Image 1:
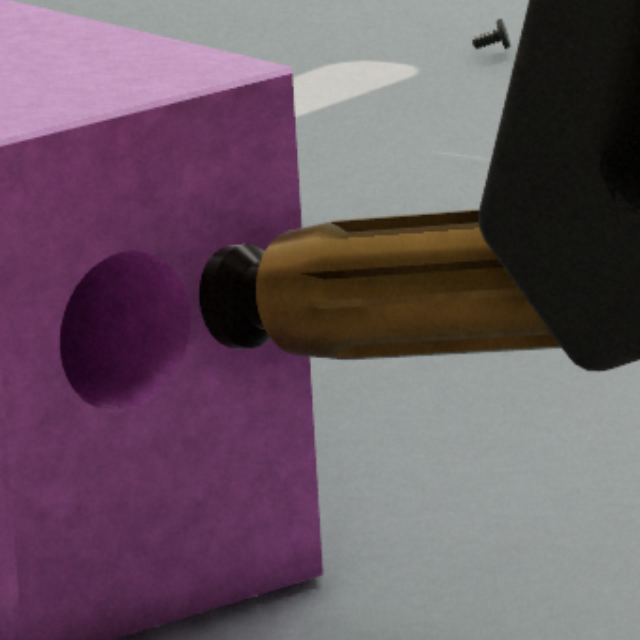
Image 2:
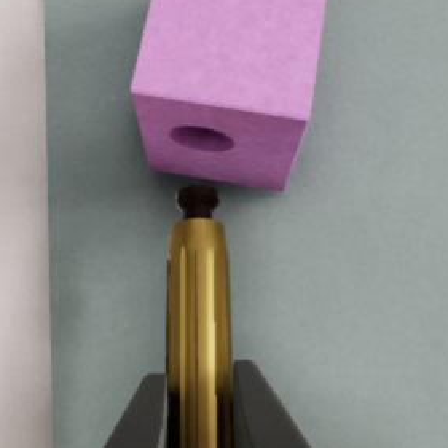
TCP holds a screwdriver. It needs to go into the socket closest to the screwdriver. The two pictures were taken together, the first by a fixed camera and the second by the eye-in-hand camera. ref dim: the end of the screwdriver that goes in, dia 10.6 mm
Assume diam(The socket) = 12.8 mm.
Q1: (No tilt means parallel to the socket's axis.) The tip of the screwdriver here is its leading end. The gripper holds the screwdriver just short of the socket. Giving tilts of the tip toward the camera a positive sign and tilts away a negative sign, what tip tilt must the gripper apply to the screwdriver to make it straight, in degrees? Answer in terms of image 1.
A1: -5°
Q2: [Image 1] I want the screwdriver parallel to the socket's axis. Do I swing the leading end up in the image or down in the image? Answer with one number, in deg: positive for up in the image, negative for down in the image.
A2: +14
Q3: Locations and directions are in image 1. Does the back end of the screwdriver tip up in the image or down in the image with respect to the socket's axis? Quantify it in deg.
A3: Up, 14°
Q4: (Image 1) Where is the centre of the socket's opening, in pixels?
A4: (125, 331)
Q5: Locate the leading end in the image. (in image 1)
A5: (231, 297)
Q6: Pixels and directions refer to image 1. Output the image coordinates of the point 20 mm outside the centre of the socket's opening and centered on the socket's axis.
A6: (284, 379)
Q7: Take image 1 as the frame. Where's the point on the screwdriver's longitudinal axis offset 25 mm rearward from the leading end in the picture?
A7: (478, 280)
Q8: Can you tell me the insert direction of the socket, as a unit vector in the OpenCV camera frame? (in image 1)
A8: [-0.58, -0.19, 0.79]
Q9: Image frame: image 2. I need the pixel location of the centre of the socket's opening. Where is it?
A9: (201, 139)
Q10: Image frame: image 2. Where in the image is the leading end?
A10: (197, 194)
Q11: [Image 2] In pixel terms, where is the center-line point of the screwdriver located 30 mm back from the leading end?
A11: (199, 363)
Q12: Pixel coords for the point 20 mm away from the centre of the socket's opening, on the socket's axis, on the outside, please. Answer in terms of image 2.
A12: (182, 240)
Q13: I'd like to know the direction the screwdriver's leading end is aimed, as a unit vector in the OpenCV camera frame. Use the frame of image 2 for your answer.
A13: [0.00, -0.85, 0.52]
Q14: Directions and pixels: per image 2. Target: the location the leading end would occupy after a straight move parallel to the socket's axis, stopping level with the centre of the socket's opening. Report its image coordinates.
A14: (209, 131)
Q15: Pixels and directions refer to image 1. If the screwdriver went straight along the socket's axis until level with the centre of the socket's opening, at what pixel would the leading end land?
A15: (136, 269)
